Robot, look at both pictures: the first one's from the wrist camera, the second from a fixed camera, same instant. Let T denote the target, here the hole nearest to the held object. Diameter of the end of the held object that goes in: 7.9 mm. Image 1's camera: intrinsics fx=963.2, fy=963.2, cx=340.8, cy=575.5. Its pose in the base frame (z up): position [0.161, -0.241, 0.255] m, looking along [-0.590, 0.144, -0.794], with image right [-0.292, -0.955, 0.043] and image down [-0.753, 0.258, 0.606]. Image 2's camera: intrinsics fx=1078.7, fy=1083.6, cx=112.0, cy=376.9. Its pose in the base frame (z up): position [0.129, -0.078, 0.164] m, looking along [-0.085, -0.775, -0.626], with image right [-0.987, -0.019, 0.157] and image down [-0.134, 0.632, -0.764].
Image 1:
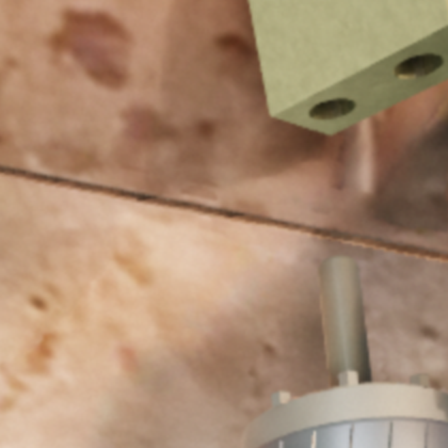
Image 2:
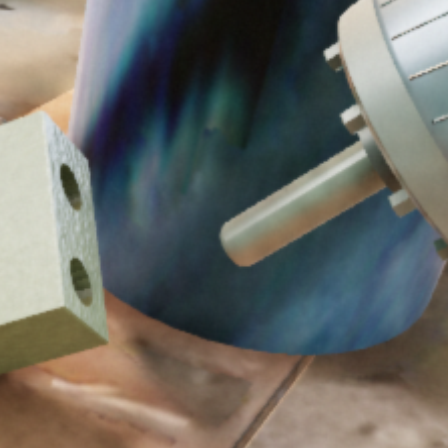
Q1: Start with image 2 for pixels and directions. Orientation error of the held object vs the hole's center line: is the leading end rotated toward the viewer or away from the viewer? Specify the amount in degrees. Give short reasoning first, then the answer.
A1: If it were straight, the held object would be seen about 78° from end-on
It's seen about 68° from end-on
Its rear end leans 78 - 68 = 10° toward the viewer, so its leading end points away from the viewer
So: away, 10 degrees
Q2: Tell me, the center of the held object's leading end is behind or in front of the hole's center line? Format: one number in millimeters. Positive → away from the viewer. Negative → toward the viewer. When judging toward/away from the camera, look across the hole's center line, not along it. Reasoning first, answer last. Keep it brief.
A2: Image 2: leading end at (232, 247), hole at (81, 282)
Image 1: leading end at (337, 264), hole at (332, 109)
Let g be the gap along the axis, d the offset away from image 2's camera, and s the offset downward in image 2
s ≈ 1.8 mm
In image 2 it looks 25.4 mm out along the axis: 0.94 g + 0.34 d = 25.4
In image 1 it looks -4.2 mm across the axis (right is positive): 0.88 d - 0.48 s = -4.2
Solving: g = 28.4 mm, d = -3.8 mm
So: -3.8
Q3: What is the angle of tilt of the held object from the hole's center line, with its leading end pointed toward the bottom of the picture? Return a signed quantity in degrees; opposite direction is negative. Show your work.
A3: Leading end at (232, 247)
30 mm back along its center line: (393, 151)
If it were straight, that would be at (416, 192)
The difference has a component of 45.4 px toward the top of the picture
At about 6.63 px/mm, that's 45.4 / 6.63 = 6.8 mm
Its rear end leans asin(6.8 / 30) = 13° that way, so its leading end points toward the bottom of the picture
So: +13
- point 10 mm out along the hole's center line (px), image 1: (341, 163)
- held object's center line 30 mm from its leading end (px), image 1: (353, 411)
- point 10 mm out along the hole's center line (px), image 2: (133, 266)
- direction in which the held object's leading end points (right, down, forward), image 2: [-0.75, 0.42, 0.52]
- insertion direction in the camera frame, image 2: [-0.91, 0.24, 0.34]
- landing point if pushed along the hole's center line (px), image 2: (77, 294)
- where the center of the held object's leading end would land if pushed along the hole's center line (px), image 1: (310, 113)
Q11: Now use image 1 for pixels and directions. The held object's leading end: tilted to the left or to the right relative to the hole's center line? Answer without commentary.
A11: right
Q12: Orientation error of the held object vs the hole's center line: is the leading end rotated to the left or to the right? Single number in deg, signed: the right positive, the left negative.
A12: +3
